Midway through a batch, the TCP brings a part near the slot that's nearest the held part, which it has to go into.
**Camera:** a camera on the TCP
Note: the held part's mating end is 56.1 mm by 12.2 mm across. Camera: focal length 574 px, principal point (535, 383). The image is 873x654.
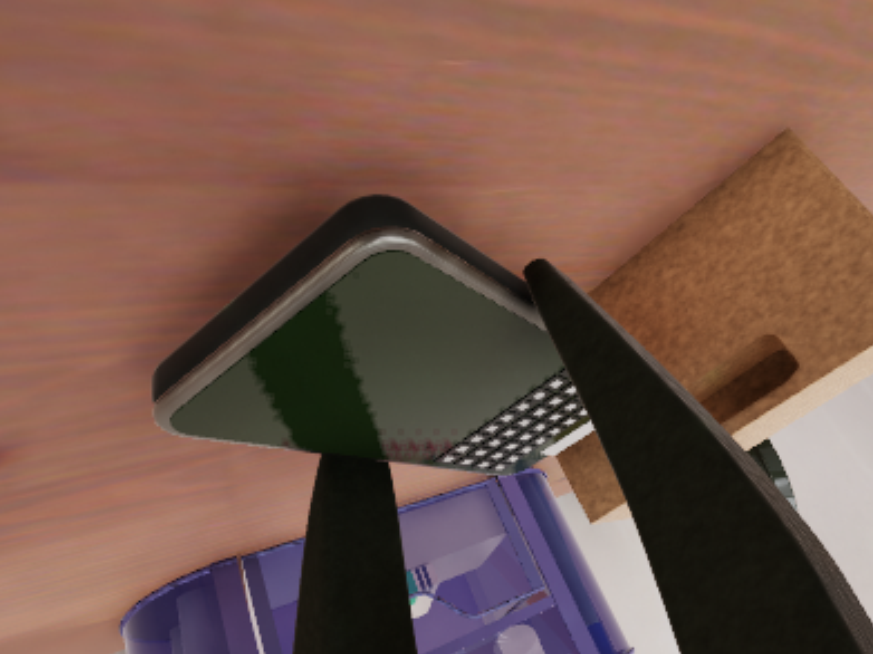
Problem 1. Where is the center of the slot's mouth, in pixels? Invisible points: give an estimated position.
(696, 410)

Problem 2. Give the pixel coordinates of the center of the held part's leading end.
(577, 421)

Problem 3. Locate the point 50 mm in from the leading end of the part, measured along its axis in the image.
(464, 386)

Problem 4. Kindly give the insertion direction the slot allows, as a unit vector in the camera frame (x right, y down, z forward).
[0.54, 0.13, 0.83]

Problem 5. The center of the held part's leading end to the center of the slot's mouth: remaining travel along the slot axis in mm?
9.5 mm

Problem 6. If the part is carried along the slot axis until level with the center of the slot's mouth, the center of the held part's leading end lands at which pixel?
(592, 423)

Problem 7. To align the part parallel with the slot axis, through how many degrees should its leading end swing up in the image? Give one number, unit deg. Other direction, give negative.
4

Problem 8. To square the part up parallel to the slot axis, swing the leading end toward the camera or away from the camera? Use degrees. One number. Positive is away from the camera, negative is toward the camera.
5

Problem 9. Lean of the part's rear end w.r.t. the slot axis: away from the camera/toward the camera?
away

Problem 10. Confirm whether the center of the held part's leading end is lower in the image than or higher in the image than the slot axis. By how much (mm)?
lower, 10.5 mm

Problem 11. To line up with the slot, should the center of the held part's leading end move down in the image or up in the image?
up

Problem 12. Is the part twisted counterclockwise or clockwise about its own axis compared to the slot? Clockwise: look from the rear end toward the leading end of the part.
clockwise

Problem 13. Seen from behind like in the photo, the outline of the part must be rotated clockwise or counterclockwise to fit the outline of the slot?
counterclockwise

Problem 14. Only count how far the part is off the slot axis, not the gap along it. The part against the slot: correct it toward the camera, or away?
toward the camera

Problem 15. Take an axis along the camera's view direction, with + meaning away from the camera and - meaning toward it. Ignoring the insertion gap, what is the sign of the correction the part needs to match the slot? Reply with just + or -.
-

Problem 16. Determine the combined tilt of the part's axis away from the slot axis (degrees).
6°
